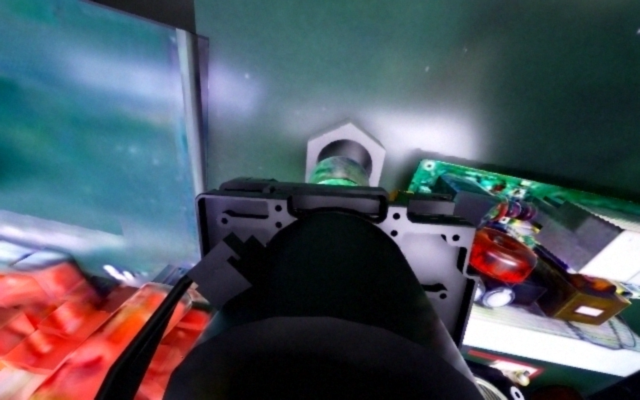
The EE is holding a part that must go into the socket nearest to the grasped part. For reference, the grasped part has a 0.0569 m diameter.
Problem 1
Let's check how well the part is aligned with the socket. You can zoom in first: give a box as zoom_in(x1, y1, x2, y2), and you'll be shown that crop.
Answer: zoom_in(290, 90, 420, 220)
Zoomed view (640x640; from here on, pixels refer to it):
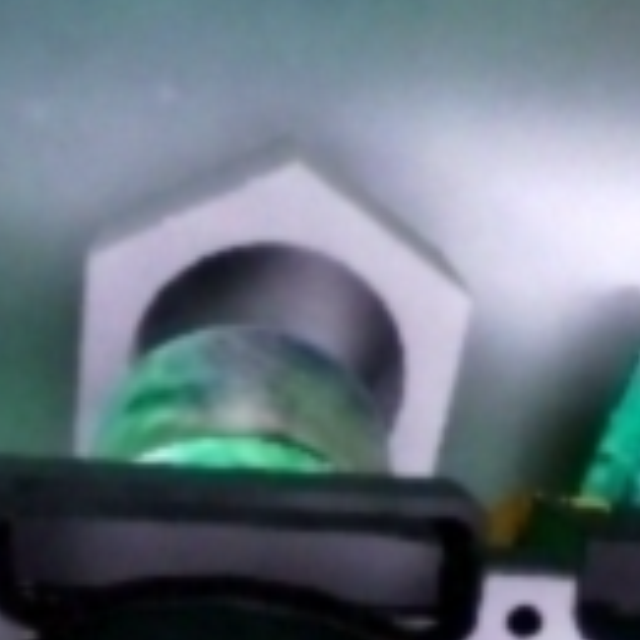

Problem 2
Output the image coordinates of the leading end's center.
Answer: (239, 466)

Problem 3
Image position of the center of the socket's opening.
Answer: (263, 384)

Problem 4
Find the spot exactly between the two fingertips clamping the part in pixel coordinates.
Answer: (230, 588)

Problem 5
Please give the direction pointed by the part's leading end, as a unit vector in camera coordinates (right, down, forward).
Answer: [0.11, -0.48, 0.87]

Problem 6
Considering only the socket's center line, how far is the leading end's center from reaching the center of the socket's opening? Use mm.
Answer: Can't tell exactly from this far: roughly 10 to 33 mm. A closer look would settle it.

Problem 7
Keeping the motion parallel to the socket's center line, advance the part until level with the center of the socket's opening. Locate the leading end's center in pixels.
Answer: (240, 419)

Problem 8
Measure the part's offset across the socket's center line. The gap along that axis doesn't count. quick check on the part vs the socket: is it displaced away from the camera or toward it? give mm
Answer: away from the camera, 7.8 mm

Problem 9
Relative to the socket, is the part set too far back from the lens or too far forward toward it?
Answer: Too far back from the lens, 7.8 mm.
